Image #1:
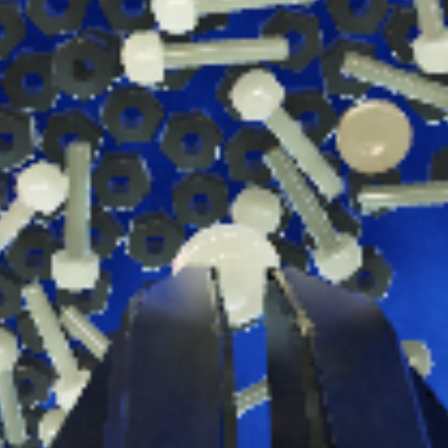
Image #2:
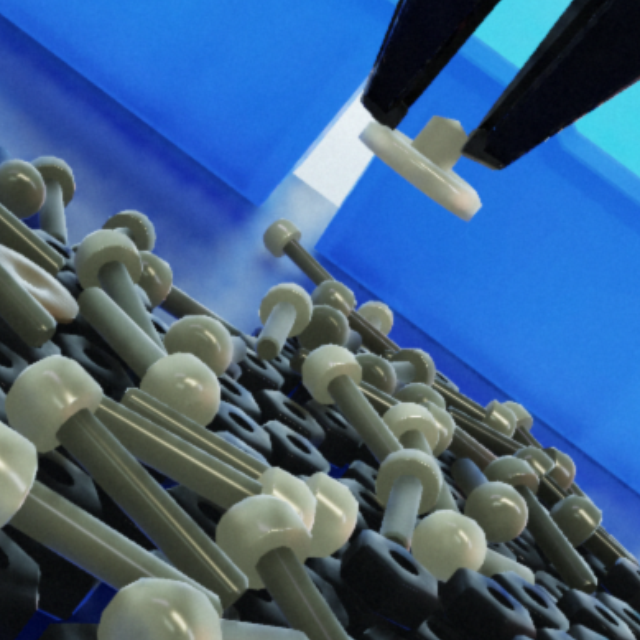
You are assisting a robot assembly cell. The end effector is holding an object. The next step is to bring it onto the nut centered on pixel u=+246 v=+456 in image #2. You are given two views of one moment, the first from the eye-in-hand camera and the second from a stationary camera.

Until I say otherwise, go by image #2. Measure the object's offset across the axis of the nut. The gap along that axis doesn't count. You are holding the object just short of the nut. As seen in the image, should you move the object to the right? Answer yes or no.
Yes
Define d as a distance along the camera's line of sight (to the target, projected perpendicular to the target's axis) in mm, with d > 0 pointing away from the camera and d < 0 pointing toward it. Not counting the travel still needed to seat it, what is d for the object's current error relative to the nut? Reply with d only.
4.5
